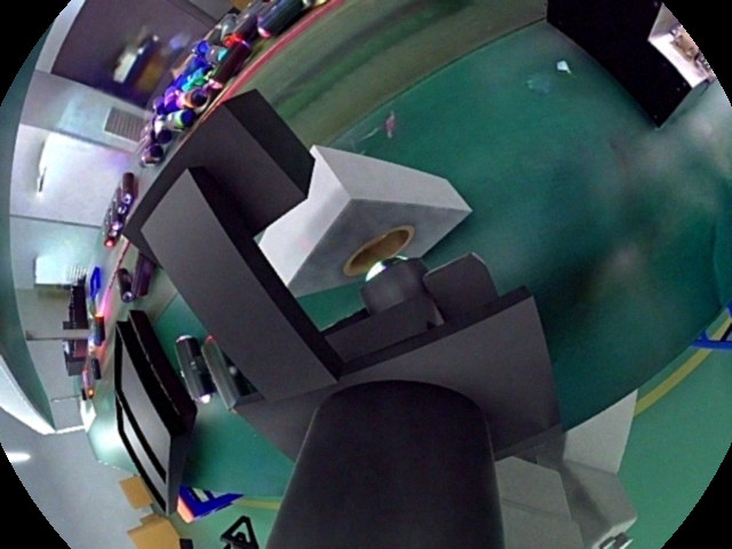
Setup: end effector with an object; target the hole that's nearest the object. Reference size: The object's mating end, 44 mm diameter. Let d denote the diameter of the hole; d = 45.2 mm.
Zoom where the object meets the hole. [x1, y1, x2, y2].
[300, 180, 430, 310]
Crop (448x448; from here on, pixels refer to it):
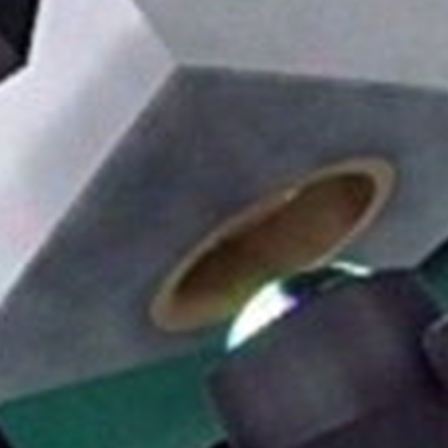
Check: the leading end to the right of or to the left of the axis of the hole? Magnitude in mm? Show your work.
Leading end at (284, 283), hole at (275, 249)
Gap along the axis ≈ 7.2 mm
Pushed straight in, it lands at (263, 251)
Its miss has a component of 10.9 px to the left
Scale that way ≈ 5.41 px/mm
Offset = 10.9 / 5.41 = 2.0 mm
Answer: Left, 2.0 mm
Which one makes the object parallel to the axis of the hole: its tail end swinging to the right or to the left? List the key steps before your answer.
Leading end at (284, 283)
20 mm back along its center line: (336, 378)
If it were straight, that would be at (343, 375)
The difference has a component of 7.7 px to the left
At about 5.67 px/mm, that's 7.7 / 5.67 = 1.4 mm
Its tail end leans asin(1.4 / 20) = 4° that way, so its leading end points to the right
Answer: Right
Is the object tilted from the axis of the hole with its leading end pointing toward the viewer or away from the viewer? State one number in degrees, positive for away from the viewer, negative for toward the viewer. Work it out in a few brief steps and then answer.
If it were straight, the object would be seen about 74° from end-on
It's seen about 73° from end-on
Its tail end leans 74 - 73 = 1° toward the viewer, so its leading end points away from the viewer
Answer: 1
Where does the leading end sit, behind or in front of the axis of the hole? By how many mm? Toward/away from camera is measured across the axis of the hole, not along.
Hard to tell from this view: somewhere between 6.0 mm in front and 5.0 mm behind. A closer look or another angle would help.
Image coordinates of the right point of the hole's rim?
(376, 183)
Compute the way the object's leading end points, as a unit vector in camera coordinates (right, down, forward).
[-0.44, -0.85, 0.28]
